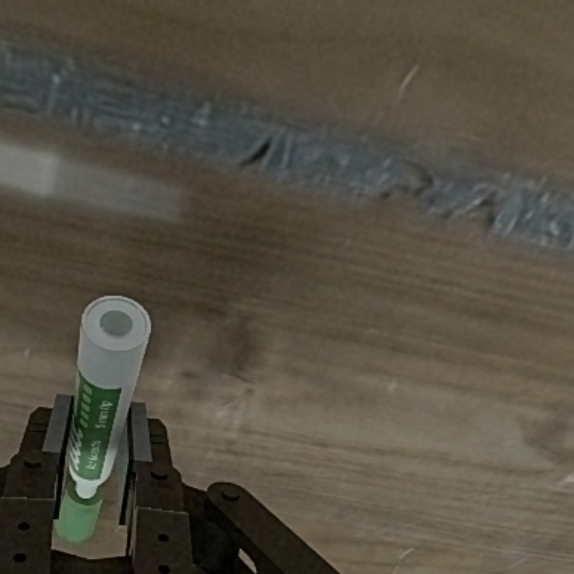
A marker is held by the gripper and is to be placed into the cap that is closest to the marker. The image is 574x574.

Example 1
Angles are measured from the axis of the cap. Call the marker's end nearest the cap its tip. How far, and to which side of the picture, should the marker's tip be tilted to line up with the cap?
3° to the left
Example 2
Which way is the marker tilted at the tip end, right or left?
Right
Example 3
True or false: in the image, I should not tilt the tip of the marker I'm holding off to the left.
False
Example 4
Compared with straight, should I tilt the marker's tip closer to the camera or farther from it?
Closer to the camera.
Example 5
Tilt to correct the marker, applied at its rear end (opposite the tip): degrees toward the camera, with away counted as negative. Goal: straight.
-21°
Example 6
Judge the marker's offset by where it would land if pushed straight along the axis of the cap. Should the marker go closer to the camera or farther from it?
Farther
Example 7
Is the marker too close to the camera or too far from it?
Too close
